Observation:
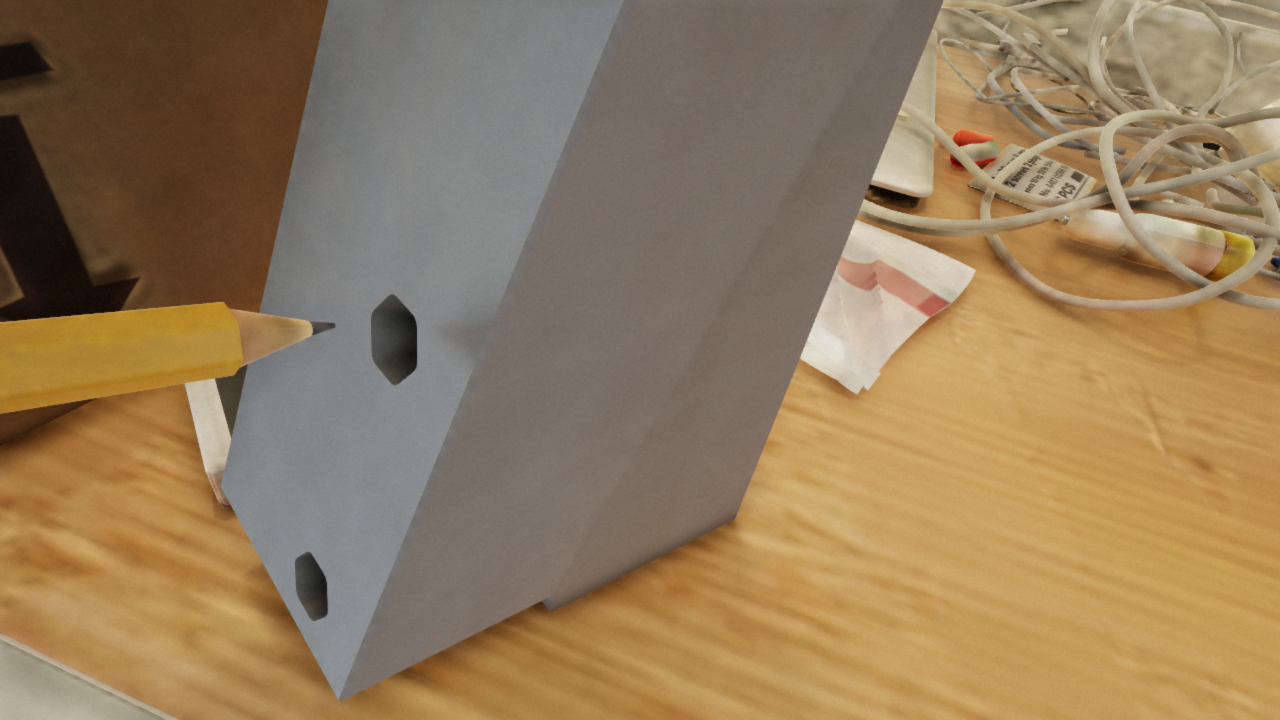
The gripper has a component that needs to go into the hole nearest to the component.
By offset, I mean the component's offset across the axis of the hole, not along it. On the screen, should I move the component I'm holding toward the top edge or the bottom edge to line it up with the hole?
bottom
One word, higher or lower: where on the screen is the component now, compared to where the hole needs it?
higher
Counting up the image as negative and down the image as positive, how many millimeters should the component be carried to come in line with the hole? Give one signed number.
+2.4 mm
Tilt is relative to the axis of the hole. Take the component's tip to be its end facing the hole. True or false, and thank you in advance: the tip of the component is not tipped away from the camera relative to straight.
True
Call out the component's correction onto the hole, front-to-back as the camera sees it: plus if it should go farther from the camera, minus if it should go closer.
+1.7 mm
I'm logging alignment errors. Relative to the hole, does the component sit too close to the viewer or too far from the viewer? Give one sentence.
It sits too close to the viewer.
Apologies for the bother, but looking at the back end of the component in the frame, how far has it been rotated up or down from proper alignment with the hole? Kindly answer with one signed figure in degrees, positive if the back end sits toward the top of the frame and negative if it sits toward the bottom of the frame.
-3°
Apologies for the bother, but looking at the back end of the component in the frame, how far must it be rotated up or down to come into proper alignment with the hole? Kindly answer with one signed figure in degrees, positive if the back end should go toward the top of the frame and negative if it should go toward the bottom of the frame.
+3°
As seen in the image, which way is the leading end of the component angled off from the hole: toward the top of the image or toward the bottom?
top
